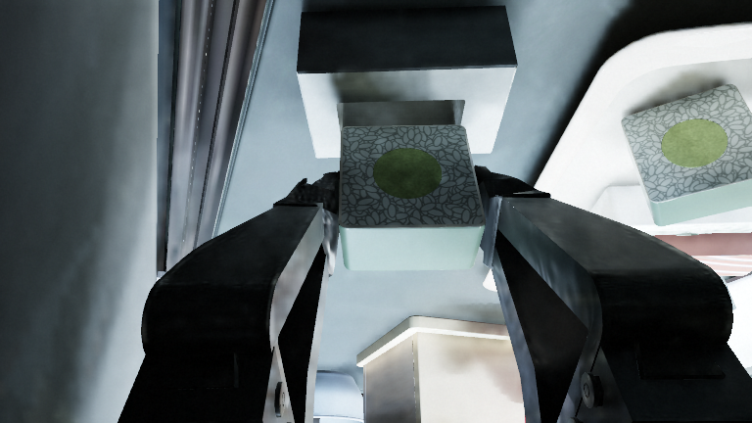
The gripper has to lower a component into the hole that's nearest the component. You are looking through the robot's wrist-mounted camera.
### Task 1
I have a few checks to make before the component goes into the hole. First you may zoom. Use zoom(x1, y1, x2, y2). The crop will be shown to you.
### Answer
zoom(290, 70, 530, 310)
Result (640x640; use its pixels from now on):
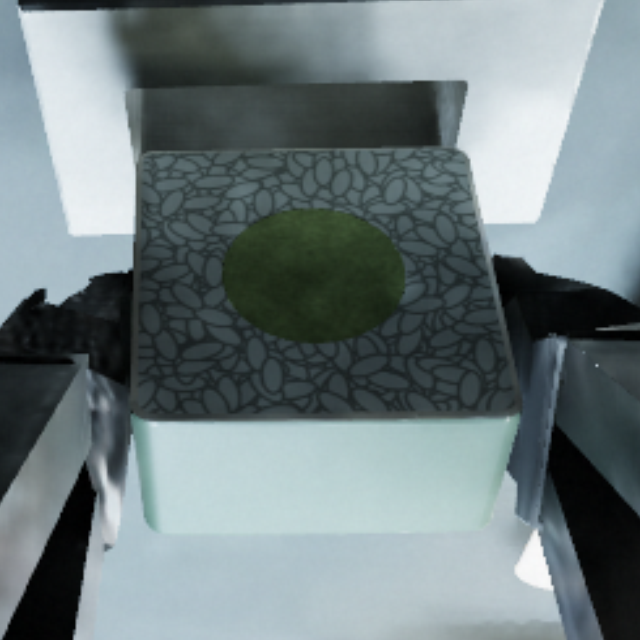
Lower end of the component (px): (299, 209)
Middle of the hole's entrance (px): (294, 148)
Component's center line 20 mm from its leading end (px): (307, 344)
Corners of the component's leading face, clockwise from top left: (136, 148), (467, 142), (446, 264), (148, 269)
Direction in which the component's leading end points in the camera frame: [-0.01, -0.80, 0.60]
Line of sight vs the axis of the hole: 51°
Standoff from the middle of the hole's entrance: 7.6 mm
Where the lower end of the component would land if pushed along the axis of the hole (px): (296, 157)
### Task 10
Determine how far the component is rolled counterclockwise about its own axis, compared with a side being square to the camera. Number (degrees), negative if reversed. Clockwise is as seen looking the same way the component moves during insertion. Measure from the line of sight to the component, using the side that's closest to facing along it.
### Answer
-4
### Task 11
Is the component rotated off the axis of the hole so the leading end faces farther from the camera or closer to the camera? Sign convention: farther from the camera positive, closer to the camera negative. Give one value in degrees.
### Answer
+7
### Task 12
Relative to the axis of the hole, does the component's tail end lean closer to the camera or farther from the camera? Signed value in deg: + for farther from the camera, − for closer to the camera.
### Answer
-7
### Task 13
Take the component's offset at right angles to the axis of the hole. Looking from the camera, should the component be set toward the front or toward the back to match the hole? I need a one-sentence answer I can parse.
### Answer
It should be set toward the front.
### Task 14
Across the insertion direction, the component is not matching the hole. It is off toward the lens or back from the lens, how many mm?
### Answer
Back from the lens, 1.7 mm.
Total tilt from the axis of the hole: 7°
